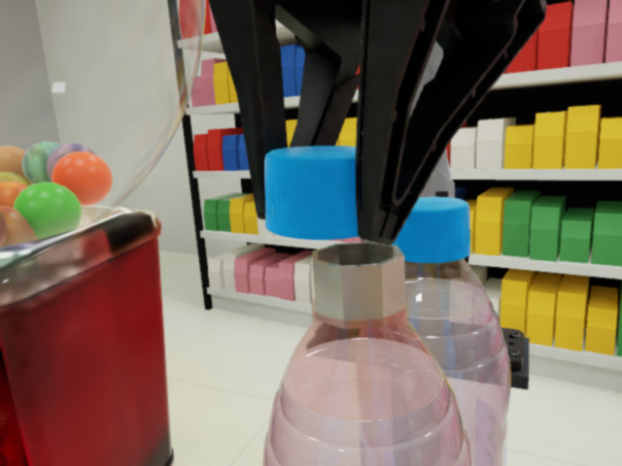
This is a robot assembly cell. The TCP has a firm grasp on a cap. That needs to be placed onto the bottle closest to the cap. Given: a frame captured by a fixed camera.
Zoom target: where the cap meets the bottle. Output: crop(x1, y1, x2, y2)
crop(180, 60, 450, 330)
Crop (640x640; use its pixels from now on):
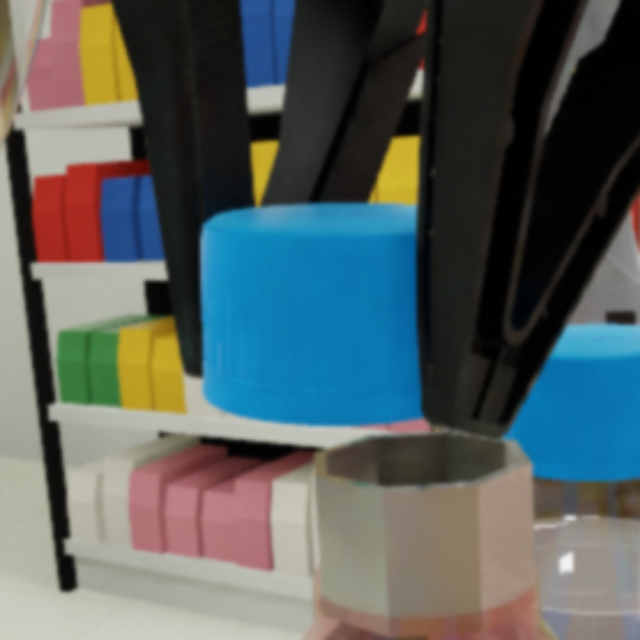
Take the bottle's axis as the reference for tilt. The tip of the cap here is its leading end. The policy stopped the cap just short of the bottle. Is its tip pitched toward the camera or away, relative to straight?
Its tip is pitched away from the camera.
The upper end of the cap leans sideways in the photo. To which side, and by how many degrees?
Right, 2.7°
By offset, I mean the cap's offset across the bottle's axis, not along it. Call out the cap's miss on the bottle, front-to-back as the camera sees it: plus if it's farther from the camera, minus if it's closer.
+1.7 mm
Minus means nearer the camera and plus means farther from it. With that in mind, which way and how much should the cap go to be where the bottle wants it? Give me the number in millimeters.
-1.7 mm
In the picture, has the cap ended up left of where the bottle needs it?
Yes
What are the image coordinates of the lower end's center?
(340, 387)
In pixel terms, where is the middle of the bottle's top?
(419, 457)
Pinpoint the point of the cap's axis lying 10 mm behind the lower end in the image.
(339, 300)
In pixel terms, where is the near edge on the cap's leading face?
(336, 426)
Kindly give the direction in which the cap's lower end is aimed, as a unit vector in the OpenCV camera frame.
[0.02, 0.96, 0.27]
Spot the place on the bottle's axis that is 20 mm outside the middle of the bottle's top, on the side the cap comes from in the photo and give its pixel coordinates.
(411, 282)
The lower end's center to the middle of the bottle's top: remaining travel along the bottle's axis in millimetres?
8.3 mm
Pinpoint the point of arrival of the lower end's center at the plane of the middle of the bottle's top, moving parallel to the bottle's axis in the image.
(344, 457)
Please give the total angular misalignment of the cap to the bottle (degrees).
3.7
